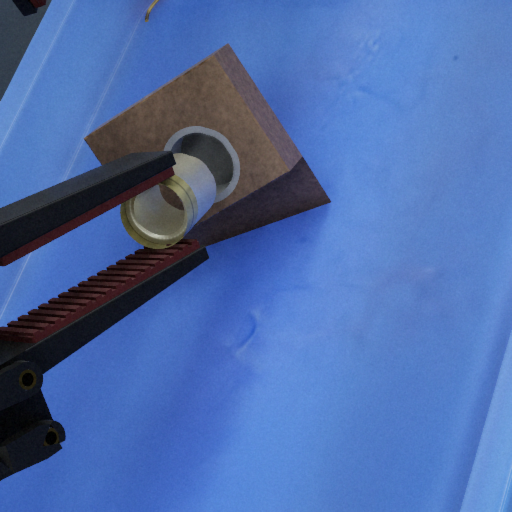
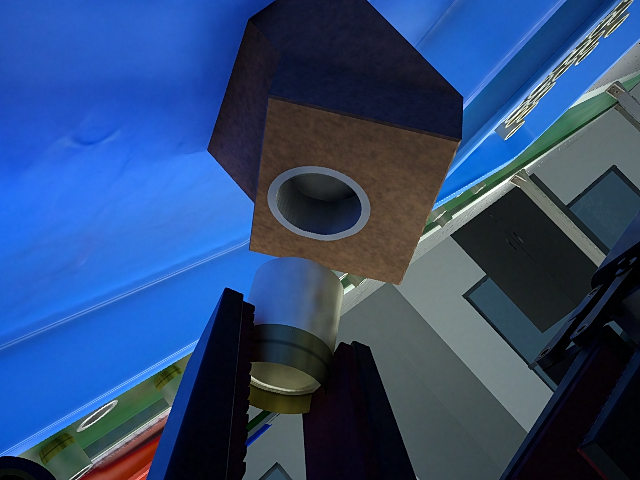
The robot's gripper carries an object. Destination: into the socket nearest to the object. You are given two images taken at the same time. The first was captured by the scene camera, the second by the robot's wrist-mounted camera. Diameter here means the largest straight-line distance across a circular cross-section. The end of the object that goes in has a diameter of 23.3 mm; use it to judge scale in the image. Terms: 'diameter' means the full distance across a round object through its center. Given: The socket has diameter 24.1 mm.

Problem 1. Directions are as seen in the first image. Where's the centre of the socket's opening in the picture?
[200, 165]
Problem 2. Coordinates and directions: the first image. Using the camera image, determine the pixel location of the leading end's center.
[183, 185]
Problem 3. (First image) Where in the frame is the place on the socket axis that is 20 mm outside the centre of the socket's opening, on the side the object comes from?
[182, 183]
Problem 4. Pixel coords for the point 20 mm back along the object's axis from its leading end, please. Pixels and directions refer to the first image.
[164, 205]
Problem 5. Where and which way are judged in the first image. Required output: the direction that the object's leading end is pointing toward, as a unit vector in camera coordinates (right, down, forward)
[0.28, -0.36, 0.89]
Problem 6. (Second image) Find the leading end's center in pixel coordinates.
[299, 285]
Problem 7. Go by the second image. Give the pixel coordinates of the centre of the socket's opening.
[318, 205]
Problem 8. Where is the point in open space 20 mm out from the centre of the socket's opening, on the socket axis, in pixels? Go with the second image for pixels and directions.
[305, 259]
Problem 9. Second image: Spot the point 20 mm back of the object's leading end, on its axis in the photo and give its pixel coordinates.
[284, 351]
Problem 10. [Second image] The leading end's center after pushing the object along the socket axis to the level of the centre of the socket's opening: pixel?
[316, 212]
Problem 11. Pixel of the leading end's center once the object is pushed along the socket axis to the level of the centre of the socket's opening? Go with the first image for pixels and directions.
[207, 161]
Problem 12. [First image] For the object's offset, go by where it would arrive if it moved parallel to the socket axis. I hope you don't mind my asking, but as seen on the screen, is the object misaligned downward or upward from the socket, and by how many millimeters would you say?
Upward, 2 mm
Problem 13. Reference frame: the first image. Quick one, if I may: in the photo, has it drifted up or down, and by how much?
Up, 2 mm
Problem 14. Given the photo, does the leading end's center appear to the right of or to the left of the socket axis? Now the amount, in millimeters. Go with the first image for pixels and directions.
3 mm right
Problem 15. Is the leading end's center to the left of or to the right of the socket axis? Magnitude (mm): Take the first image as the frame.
3 mm right
